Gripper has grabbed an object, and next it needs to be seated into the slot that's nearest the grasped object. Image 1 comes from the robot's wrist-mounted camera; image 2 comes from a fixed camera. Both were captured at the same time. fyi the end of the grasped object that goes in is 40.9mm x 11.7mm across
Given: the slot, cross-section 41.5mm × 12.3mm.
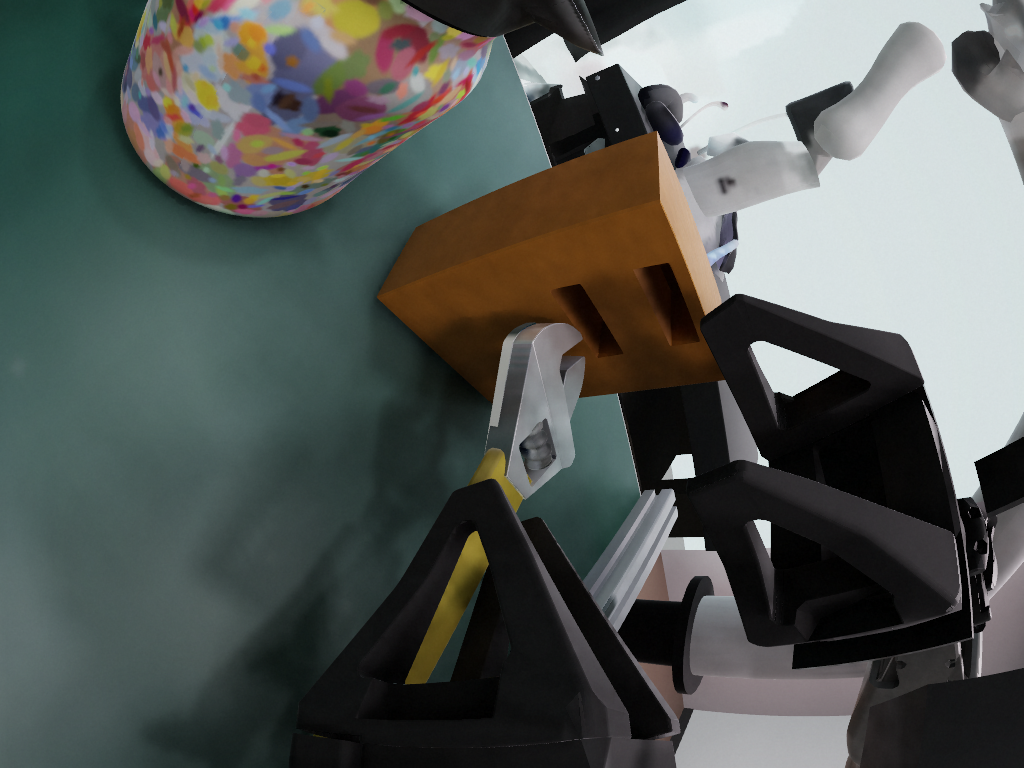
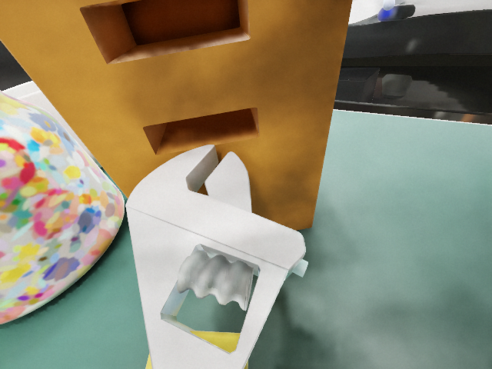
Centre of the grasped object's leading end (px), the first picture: [570, 332]
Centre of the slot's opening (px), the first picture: [589, 324]
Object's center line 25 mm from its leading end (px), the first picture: [544, 380]
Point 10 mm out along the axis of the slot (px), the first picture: [585, 344]
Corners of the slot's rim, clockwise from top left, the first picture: [548, 290], [579, 282], [624, 353], [596, 358]
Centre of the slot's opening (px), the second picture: [203, 132]
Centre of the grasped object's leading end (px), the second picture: [209, 153]
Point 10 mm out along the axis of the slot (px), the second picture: [202, 147]
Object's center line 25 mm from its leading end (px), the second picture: [198, 209]
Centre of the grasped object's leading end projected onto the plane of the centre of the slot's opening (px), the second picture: [209, 150]
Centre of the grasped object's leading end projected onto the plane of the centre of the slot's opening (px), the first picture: [570, 328]
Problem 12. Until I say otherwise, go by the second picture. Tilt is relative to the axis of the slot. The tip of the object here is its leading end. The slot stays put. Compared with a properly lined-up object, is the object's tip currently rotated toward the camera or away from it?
The tip is rotated 12° toward the camera.
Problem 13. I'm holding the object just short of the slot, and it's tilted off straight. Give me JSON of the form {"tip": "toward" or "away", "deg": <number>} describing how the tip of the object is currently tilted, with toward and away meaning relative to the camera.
{"tip": "toward", "deg": 12}
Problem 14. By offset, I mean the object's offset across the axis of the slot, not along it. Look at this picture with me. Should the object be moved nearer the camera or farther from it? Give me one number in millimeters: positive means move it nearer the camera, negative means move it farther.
+7.5 mm
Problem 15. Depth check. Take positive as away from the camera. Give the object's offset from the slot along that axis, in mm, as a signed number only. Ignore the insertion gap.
+7.5
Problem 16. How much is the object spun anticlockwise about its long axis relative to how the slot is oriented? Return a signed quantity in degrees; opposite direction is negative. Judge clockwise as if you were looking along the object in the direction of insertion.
-4
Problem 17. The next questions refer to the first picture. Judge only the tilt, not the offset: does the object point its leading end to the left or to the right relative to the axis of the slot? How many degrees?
13° right
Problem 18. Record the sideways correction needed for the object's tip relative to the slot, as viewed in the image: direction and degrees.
Left, 13°
